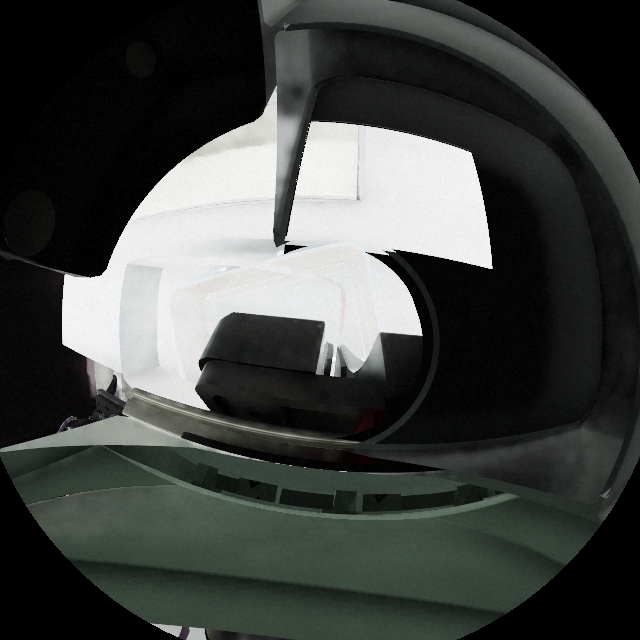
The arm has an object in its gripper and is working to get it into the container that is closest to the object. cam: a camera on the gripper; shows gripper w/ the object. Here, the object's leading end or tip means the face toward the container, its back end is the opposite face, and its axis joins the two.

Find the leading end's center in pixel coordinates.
[231, 333]

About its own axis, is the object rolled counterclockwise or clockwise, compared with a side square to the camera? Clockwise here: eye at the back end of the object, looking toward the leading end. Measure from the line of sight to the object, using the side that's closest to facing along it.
clockwise

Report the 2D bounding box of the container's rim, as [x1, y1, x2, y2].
[170, 242, 387, 405]

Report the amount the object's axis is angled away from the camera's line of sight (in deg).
30

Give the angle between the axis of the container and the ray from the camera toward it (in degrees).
22

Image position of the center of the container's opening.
[262, 334]

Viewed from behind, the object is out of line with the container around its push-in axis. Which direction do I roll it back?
Counterclockwise

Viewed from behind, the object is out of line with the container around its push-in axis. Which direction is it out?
Clockwise

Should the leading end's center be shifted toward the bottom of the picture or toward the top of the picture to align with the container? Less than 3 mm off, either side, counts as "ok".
down

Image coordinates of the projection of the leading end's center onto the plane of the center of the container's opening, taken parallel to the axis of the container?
[234, 332]

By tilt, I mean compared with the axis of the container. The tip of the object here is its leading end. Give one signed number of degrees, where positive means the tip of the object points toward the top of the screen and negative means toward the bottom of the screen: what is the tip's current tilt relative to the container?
2

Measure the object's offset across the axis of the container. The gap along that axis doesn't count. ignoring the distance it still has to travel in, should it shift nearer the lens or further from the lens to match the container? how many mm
nearer the lens, 25 mm

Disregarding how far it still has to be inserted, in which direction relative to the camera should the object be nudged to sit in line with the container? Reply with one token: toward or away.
toward
